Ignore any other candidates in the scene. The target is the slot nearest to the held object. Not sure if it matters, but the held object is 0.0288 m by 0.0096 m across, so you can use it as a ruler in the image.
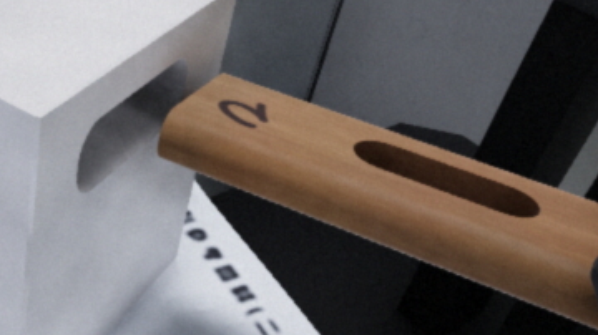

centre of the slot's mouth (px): (135, 123)
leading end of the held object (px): (193, 113)
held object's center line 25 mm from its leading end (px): (323, 160)
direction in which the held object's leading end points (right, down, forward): [-0.88, -0.37, 0.31]
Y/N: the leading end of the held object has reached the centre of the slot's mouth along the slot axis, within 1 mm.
no
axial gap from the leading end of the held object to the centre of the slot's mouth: 4.4 mm
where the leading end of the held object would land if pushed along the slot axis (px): (173, 103)
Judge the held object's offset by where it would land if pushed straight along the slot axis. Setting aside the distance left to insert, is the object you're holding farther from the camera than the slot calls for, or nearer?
Farther
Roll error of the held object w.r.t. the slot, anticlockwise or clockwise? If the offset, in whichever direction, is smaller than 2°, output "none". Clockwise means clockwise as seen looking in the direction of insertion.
clockwise
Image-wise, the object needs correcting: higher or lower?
Lower
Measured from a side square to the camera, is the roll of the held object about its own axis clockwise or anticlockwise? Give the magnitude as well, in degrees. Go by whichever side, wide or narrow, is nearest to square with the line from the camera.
26° anticlockwise
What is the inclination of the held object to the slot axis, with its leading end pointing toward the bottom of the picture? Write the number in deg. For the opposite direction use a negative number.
5
